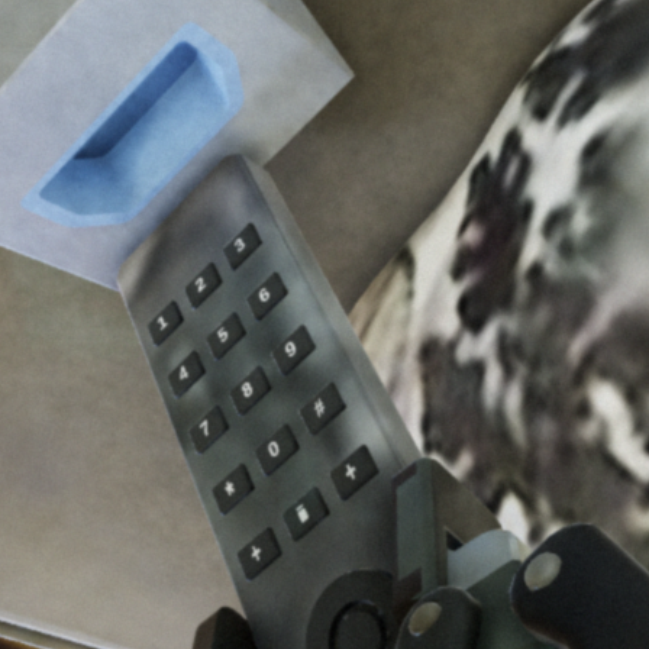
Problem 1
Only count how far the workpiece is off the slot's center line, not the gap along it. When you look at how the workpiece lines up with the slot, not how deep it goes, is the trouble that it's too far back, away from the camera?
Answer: Yes

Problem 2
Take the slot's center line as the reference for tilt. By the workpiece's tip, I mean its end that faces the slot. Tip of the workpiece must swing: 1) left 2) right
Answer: 1

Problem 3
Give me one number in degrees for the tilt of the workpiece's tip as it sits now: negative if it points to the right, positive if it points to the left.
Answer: -2°

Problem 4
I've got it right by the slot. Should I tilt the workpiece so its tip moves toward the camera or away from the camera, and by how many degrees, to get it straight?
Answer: Tip toward the camera, 5°

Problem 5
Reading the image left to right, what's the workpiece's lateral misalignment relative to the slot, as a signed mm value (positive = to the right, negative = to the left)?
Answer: +2 mm

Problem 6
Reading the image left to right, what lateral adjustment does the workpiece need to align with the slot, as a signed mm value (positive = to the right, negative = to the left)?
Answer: -2 mm

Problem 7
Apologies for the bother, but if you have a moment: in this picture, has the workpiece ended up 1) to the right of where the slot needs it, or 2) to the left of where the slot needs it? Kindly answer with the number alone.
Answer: 1
